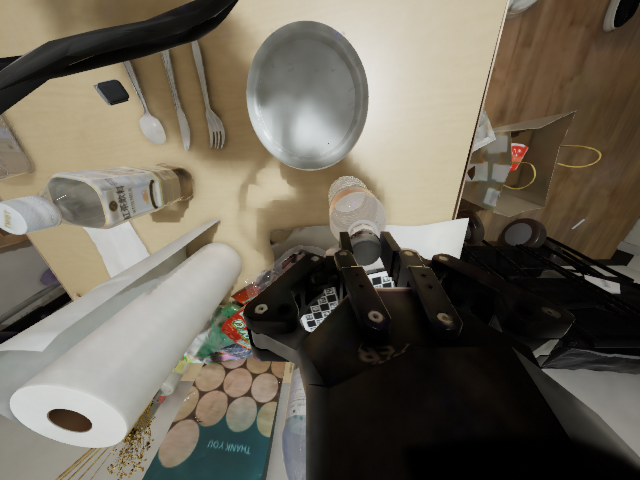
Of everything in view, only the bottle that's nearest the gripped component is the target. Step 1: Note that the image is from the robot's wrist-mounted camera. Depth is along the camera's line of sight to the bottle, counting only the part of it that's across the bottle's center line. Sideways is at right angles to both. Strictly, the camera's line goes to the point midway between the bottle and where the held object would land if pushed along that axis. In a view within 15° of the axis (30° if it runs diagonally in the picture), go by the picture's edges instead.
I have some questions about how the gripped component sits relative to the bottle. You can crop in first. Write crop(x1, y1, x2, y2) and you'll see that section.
crop(300, 170, 400, 270)
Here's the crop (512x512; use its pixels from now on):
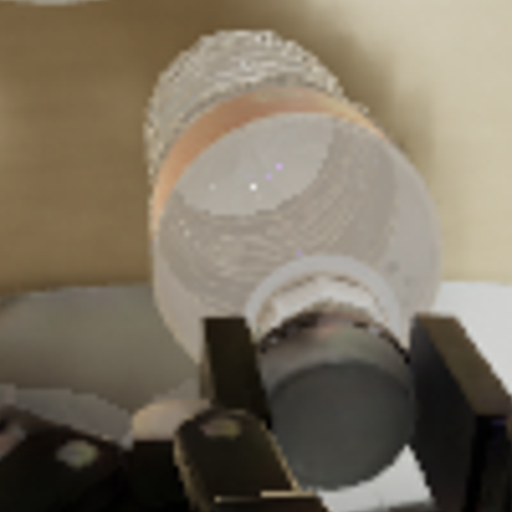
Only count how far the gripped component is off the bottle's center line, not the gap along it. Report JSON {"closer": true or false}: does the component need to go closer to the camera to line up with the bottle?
{"closer": false}
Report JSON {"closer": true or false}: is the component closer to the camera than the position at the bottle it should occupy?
{"closer": true}
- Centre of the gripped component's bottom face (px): (323, 389)
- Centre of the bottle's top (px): (327, 352)
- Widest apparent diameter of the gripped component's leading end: 179 px
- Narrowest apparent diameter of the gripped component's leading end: 151 px
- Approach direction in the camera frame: [0.03, -0.42, 0.91]
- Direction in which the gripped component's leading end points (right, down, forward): [0.03, -0.49, 0.87]
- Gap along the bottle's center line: 18.8 mm
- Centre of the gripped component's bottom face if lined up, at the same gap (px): (346, 398)
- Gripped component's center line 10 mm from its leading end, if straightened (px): (333, 418)
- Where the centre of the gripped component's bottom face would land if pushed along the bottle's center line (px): (306, 344)
